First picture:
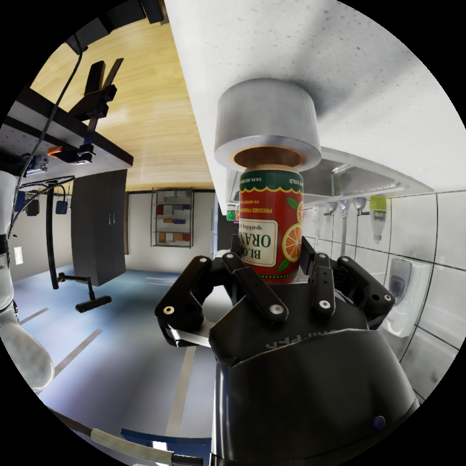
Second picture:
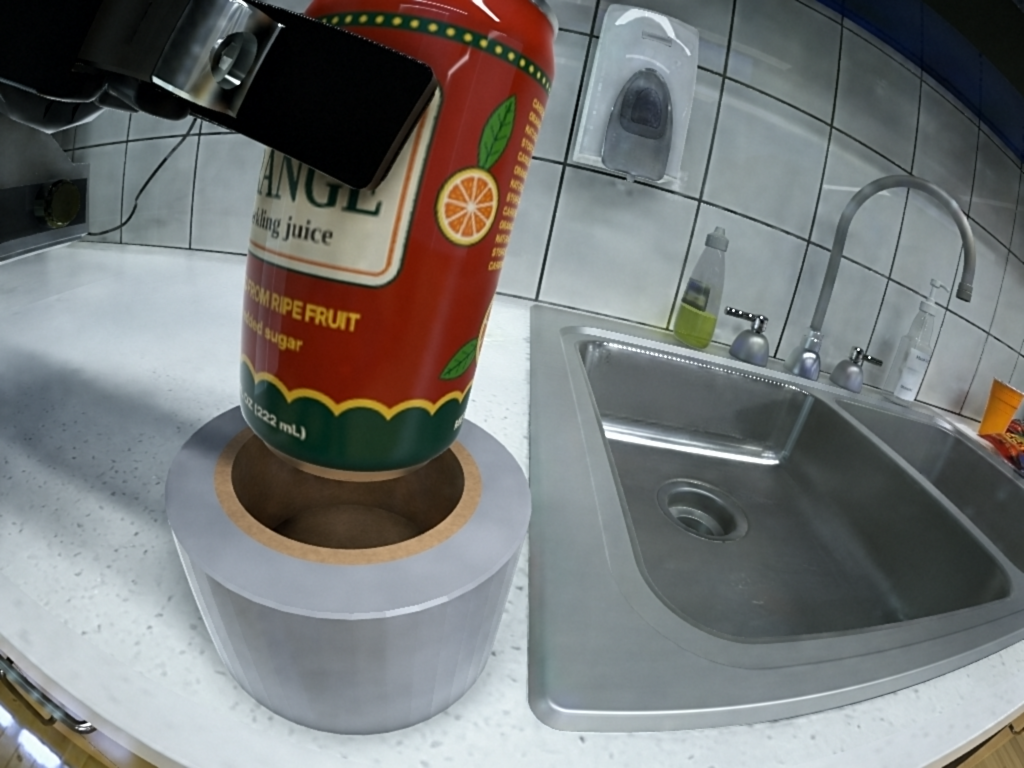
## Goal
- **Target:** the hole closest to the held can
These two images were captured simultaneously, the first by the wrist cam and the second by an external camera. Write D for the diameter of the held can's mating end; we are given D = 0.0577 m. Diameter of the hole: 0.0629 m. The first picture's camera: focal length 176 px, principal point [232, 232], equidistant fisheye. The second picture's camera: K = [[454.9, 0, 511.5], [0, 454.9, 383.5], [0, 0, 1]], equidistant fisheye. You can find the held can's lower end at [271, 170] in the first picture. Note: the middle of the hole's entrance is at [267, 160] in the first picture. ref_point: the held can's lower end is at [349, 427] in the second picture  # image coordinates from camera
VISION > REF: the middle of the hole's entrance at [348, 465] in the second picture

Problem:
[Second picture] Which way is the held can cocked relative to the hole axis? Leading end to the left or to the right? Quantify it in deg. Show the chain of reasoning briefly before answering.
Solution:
Leading end at [349, 427]
50 mm back along its center line: [378, 232]
If it were straight, that would be at [364, 230]
The difference has a component of 13.9 px to the right
At about 4.39 px/mm, that's 13.9 / 4.39 = 3.2 mm
Its back end leans asin(3.2 / 50) = 4° that way, so its leading end points to the left
Answer: Left, 4 degrees
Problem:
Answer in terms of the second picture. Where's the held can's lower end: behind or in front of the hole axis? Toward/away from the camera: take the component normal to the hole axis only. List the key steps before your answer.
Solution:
The second picture: leading end at [349, 427], hole at [348, 465]
The first picture: leading end at [271, 170], hole at [267, 160]
Let g be the gap along the axis, d the offset away from the second picture's camera, and s the offset to the right in the second picture
s ≈ 0.1 mm
In the second picture it looks 10.0 mm out along the axis: 0.82 g + 0.57 d = 10.0
In the first picture it looks 3.2 mm across the axis (right is positive): 0.99 d + 0.1 s = 3.2
Solving: g = 10.0 mm, d = 3.2 mm
Answer: Behind
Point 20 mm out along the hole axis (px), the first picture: [267, 181]
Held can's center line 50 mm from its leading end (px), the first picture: [270, 225]
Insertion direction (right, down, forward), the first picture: [0.03, -1.00, -0.06]
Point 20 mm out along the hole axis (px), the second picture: [349, 397]
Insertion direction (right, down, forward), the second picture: [-0.19, 0.91, 0.37]
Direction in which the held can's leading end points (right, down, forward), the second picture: [-0.25, 0.90, 0.36]
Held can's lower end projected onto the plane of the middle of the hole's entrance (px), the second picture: [348, 458]
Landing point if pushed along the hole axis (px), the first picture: [271, 160]
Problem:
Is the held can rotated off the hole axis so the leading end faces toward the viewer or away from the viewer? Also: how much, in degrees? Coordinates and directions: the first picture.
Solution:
Toward, 4 degrees
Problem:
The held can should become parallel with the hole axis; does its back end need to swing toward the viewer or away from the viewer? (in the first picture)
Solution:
Toward
